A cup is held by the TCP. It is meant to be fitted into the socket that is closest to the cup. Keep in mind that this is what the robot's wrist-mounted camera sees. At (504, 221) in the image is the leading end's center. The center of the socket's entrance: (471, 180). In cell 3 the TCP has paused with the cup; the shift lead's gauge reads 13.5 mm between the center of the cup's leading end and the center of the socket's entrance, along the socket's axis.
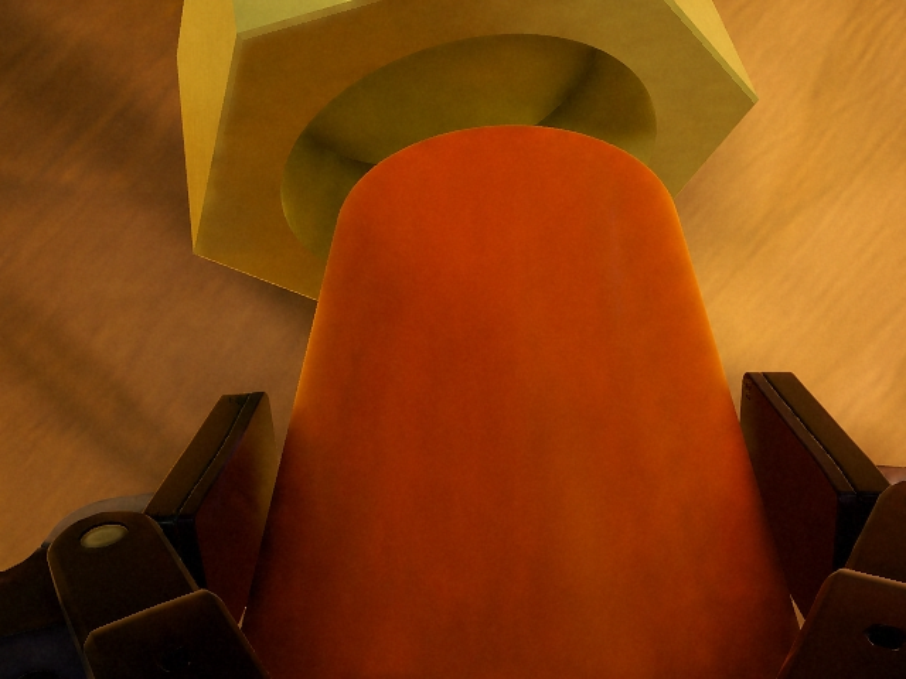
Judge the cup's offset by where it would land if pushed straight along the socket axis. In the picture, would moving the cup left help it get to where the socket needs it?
Yes
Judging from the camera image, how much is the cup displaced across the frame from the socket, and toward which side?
4 mm toward the right
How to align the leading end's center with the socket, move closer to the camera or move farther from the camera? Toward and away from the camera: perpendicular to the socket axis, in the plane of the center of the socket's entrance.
Farther
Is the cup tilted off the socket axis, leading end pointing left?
No
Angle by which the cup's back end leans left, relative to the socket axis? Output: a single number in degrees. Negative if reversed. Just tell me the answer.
12
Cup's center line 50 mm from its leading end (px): (511, 506)
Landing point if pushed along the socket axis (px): (487, 160)
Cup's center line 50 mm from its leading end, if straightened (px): (582, 496)
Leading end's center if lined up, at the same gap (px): (487, 240)
